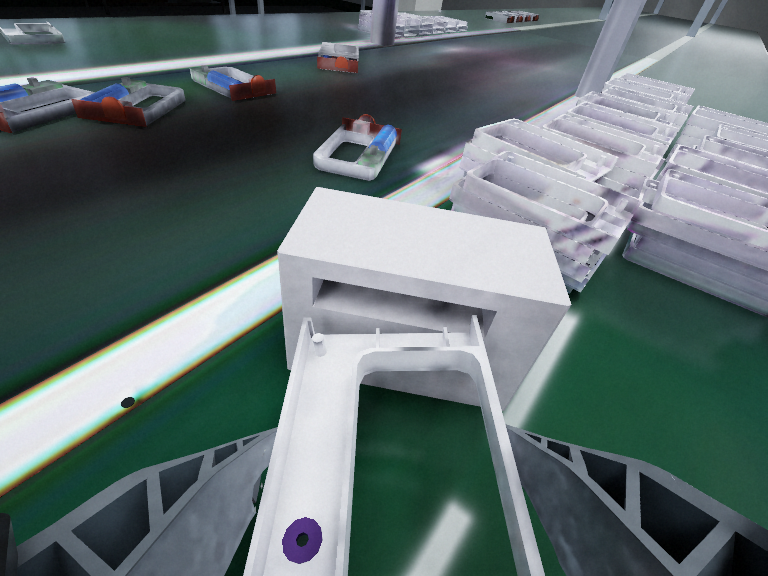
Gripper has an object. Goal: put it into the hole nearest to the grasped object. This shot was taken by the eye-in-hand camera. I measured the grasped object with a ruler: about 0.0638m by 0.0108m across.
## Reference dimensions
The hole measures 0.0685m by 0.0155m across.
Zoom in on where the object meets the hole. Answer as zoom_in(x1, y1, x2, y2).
zoom_in(220, 126, 670, 576)
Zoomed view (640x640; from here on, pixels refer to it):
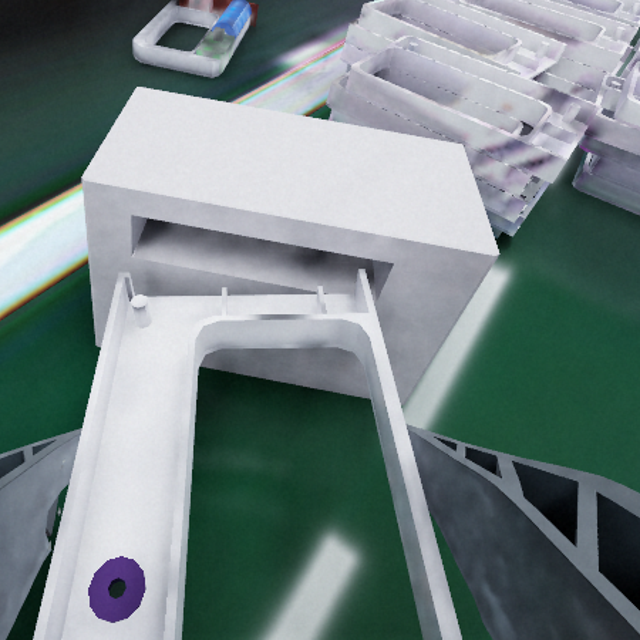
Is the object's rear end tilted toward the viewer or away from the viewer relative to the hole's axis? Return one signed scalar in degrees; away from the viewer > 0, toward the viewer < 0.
-1
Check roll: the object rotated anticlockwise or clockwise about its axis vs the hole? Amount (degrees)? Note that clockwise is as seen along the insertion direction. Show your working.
Across its leading end, its midline runs from (121, 286) to (361, 283)
Matched to the hole, that would run from (120, 274) to (358, 295)
So it's rolled about 8° anticlockwise
Answer: Anticlockwise, 8°
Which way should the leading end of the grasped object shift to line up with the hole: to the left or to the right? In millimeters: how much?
Right, 3.1 mm
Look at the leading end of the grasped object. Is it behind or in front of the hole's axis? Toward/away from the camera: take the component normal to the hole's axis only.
Behind
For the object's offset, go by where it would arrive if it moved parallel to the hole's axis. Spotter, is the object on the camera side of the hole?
No
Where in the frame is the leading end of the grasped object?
(241, 285)
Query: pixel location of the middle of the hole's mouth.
(257, 260)
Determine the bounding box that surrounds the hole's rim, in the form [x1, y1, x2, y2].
[131, 214, 394, 303]
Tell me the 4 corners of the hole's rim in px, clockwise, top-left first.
(131, 214), (394, 263), (376, 303), (131, 257)
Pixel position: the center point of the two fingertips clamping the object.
(243, 437)
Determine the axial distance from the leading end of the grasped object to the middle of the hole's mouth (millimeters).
5.0 mm
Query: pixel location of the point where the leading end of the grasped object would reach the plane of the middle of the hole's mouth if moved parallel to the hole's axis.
(243, 271)
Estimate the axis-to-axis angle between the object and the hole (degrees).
8°
